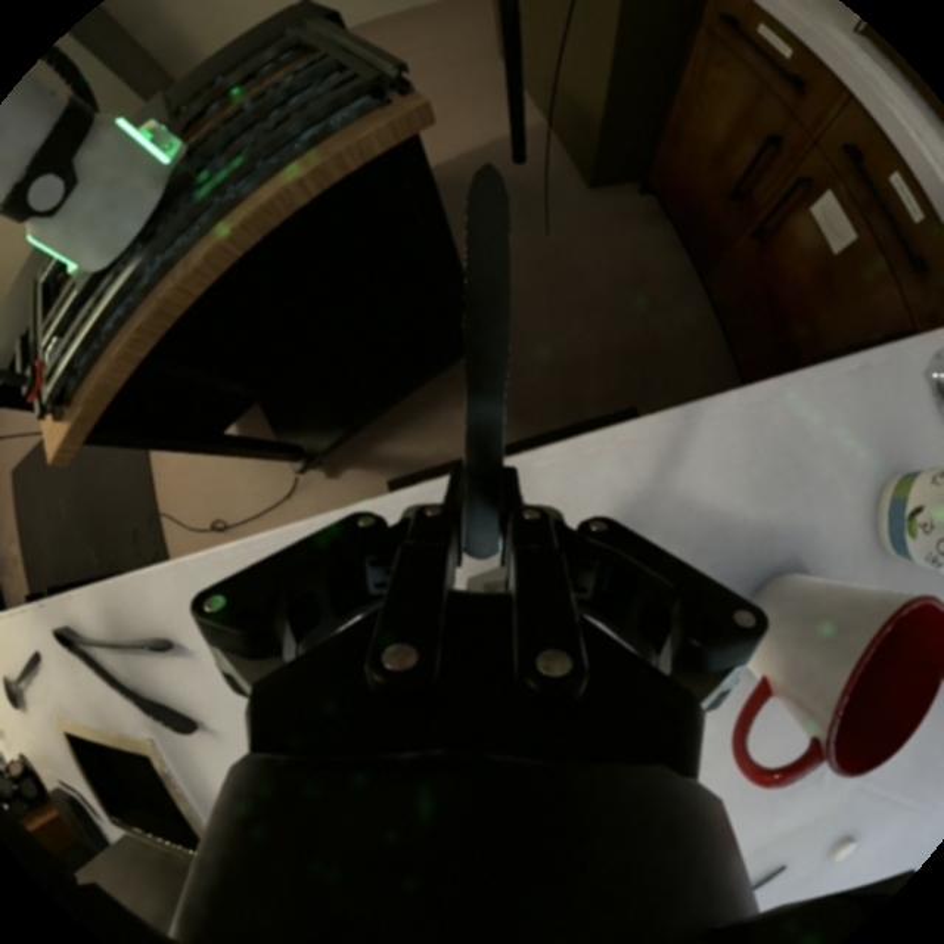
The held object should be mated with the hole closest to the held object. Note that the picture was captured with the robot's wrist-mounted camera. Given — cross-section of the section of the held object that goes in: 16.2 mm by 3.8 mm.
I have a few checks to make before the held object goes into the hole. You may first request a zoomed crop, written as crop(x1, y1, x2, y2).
crop(340, 400, 560, 620)
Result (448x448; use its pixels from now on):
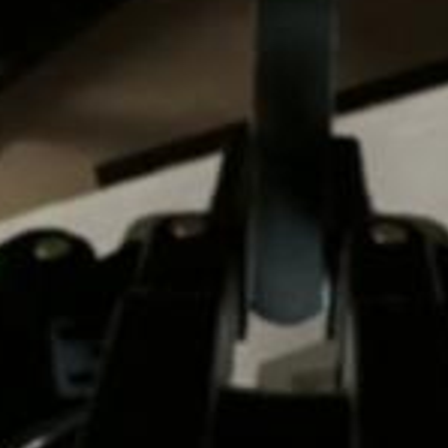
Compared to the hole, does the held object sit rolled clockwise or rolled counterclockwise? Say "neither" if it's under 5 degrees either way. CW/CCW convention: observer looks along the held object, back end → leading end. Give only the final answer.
counterclockwise
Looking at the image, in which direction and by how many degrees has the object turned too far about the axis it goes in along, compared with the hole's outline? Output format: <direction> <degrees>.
counterclockwise 11
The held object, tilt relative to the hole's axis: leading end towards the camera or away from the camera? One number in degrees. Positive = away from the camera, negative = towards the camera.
+5
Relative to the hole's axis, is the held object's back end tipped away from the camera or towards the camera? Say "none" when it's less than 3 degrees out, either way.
towards
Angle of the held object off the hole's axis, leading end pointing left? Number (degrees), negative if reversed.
+10
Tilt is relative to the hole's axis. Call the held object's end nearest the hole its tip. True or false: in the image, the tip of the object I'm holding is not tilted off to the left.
False
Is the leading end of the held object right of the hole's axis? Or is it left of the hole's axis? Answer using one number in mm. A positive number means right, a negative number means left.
-9.0
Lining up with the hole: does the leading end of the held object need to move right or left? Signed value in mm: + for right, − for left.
+9.0
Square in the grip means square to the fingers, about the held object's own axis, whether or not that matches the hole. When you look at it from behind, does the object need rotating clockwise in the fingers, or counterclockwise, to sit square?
clockwise
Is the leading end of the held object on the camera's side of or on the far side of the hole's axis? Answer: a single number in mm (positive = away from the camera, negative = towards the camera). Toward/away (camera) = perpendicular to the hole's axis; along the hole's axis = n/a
+0.7
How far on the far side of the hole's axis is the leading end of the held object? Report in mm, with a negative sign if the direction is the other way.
+0.7
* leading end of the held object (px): (287, 324)
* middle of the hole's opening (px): (339, 376)
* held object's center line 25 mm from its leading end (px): (290, 210)
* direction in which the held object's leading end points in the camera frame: [-0.02, 0.96, 0.29]
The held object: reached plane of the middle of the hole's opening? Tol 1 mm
no
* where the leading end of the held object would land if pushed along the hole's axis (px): (296, 382)
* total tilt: 11 degrees
